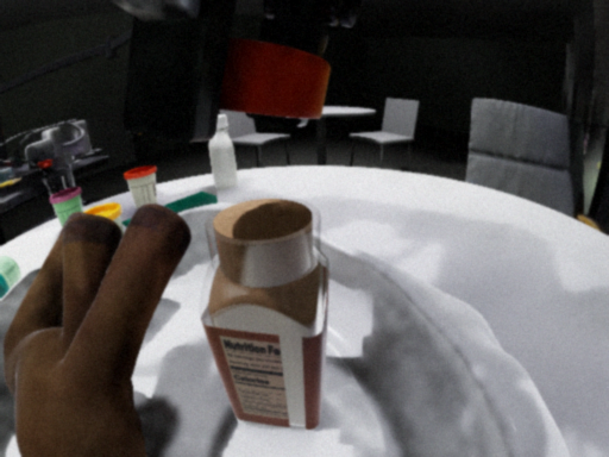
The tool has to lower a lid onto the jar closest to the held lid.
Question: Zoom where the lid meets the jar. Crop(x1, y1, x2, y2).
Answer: crop(60, 0, 410, 350)
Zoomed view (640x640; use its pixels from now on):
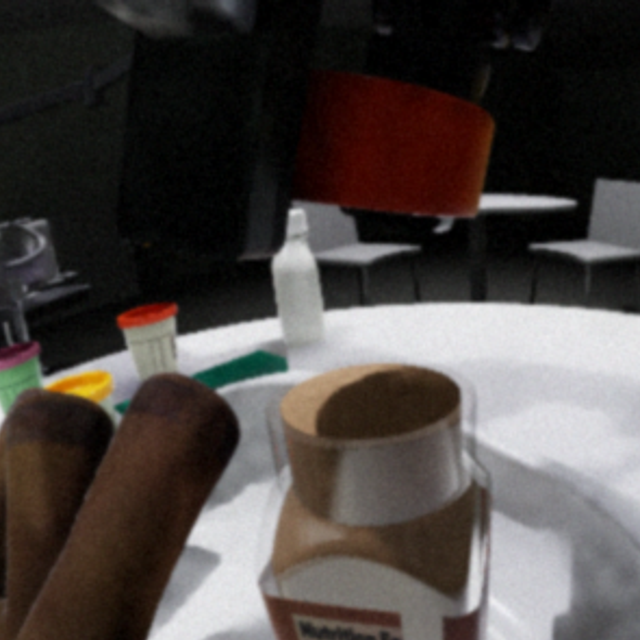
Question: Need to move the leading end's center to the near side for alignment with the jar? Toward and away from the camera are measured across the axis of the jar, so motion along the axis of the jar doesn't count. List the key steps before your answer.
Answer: Leading end at [331, 191], jar at [370, 394]
Gap along the axis ≈ 35.8 mm
Pushed straight on, it lands at [350, 410]
Its miss has a component of 13.8 px to the near side
Scale that way ≈ 2.36 px/mm
Offset = 13.8 / 2.36 = 5.8 mm
Answer: No
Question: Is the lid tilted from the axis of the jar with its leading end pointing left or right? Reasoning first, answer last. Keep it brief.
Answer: Leading end at [331, 191]
10 mm back along its center line: [342, 126]
If it were straight, that would be at [327, 126]
The difference has a component of 14.4 px right
At about 6.85 px/mm, that's 14.4 / 6.85 = 2.1 mm
Its rear end leans asin(2.1 / 10) = 12° that way, so its leading end points left
Answer: Left
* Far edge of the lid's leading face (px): [334, 183]
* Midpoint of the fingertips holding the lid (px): [318, 245]
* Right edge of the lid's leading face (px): [475, 213]
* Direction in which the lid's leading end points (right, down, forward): [-0.19, 0.88, 0.43]
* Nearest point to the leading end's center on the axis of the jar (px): [354, 188]
